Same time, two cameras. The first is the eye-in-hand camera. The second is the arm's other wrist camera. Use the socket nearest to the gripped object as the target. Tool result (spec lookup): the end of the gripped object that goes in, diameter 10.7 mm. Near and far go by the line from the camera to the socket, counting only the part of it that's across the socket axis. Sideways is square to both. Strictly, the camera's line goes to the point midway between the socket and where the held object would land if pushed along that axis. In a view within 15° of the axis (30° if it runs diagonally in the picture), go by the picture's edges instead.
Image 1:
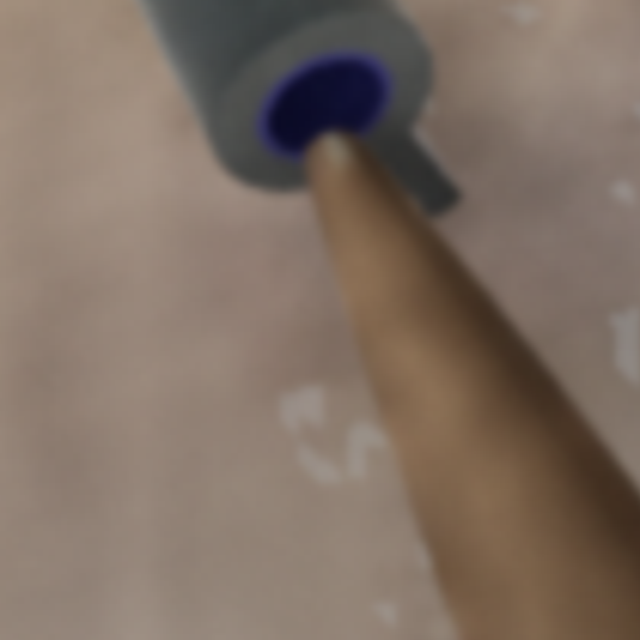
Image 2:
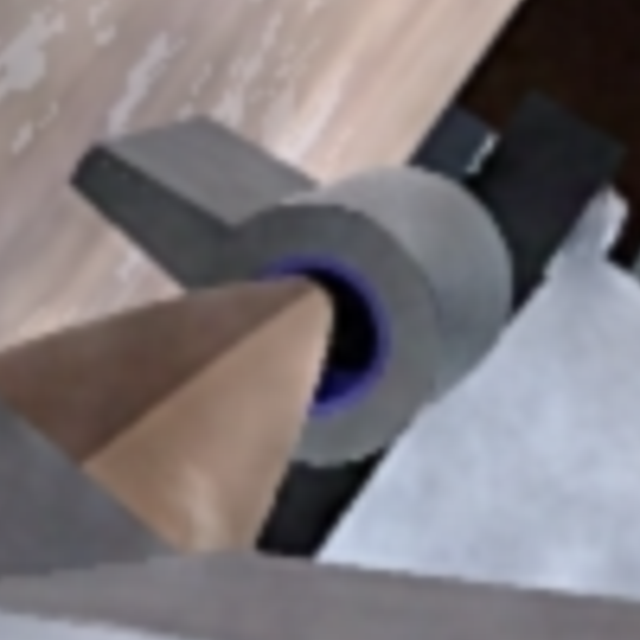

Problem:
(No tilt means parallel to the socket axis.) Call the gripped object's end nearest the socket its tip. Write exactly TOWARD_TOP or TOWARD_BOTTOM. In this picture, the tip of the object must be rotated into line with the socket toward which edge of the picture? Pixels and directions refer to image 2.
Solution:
TOWARD_BOTTOM
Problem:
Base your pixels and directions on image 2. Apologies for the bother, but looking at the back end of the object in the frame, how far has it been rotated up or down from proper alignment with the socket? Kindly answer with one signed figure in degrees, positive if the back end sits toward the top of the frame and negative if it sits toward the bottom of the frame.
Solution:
-3°
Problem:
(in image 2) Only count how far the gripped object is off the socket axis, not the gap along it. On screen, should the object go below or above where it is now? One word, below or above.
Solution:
below
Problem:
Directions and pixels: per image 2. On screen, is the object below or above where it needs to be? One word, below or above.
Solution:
above
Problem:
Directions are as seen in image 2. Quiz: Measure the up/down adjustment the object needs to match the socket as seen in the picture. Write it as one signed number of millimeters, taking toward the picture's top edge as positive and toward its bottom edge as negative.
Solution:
-2.4 mm
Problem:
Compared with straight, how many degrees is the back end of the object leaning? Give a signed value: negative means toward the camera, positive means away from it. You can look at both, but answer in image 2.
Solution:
-2°
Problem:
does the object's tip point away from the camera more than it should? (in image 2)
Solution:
yes
